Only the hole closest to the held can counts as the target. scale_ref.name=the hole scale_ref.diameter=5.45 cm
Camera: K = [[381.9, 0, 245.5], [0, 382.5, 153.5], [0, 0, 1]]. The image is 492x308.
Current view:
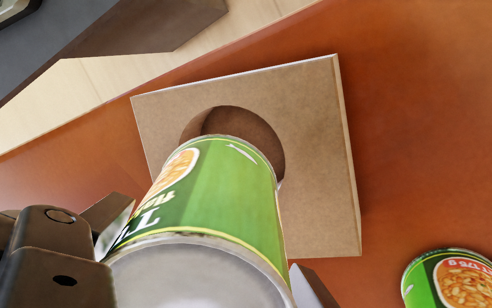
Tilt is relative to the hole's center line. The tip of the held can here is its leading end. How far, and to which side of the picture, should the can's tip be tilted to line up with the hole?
15° to the right
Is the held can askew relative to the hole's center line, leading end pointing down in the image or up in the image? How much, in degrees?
Up, 1°
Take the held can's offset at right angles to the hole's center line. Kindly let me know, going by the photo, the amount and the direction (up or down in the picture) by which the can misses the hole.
Down, 8.9 mm
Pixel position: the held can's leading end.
(218, 191)
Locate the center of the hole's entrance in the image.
(229, 161)
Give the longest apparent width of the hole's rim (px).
113 px
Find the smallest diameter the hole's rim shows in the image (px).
102 px
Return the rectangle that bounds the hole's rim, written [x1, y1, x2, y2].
[177, 105, 285, 213]
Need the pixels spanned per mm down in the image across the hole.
2.0
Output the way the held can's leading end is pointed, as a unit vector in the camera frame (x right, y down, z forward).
[0.02, -0.30, 0.95]
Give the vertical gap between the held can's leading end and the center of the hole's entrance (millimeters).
16.8 mm
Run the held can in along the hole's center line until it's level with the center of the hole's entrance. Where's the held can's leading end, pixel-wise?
(229, 178)
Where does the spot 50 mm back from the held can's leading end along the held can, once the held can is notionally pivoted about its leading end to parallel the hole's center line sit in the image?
(167, 246)
